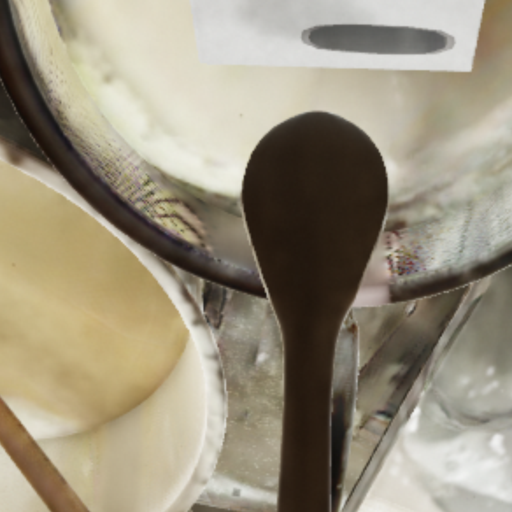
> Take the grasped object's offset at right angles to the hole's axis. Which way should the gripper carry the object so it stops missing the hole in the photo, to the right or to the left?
It should carry it to the right.
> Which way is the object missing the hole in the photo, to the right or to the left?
It's missing it to the left.
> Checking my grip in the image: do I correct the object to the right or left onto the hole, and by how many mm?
Right, 16.3 mm
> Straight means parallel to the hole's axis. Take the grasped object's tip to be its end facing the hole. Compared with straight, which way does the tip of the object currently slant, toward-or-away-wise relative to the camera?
Away from the camera
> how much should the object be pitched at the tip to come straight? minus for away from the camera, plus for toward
+5°
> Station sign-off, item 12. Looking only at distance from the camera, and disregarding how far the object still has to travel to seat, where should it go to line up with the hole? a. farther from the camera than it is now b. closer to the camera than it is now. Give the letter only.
b
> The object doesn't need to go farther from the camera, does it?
No, it doesn't.
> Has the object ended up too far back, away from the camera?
Yes
